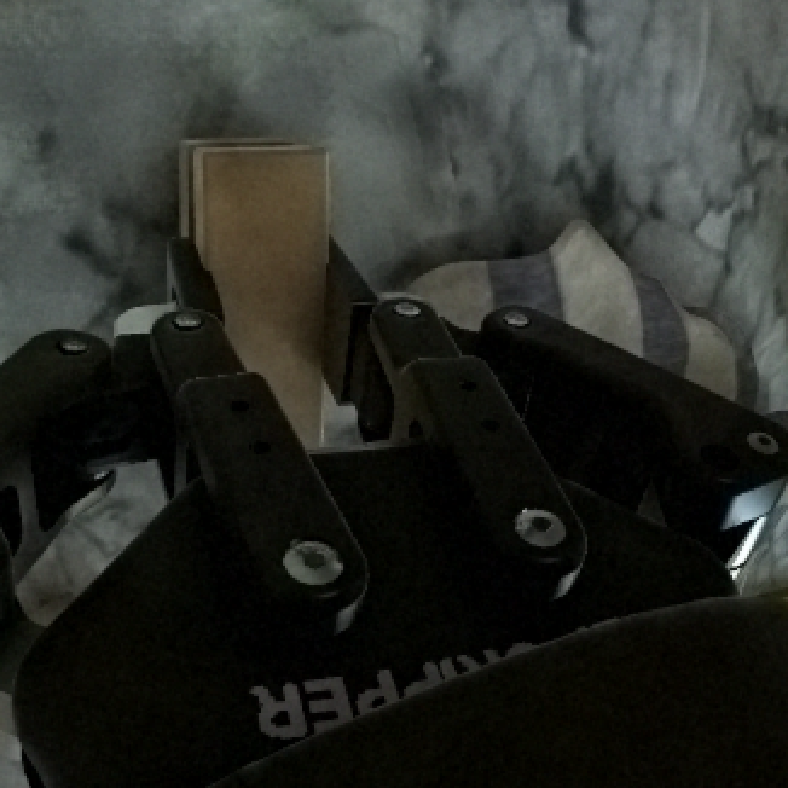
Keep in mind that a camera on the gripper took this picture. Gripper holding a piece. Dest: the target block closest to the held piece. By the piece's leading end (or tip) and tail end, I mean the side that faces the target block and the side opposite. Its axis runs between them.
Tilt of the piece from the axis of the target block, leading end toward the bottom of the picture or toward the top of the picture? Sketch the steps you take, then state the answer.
Leading end at [253, 323]
10 mm back along its center line: [263, 336]
If it were straight, that would be at [264, 337]
The difference has a component of 1.8 px toward the top of the picture
At about 4.7 px/mm, that's 1.8 / 4.7 = 0.4 mm
Its tail end leans asin(0.4 / 10) = 2° that way, so its leading end points toward the bottom of the picture
Final answer: Down
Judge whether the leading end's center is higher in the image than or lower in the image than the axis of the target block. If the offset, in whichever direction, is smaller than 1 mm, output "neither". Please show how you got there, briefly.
Leading end at [253, 323], target block at [243, 305]
Gap along the axis ≈ 12.2 mm
Pushed straight on, it lands at [241, 307]
Its miss has a component of 1.6 px toward the bottom of the picture
Scale that way ≈ 4.2 px/mm
Offset = 1.6 / 4.2 = 0.4 mm
Final answer: neither
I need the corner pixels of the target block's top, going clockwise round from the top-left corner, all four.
[187, 142], [298, 140], [289, 447], [188, 455]
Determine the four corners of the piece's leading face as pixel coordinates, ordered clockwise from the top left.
[192, 148], [309, 145], [303, 475], [196, 483]
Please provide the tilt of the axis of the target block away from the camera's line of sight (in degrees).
21°
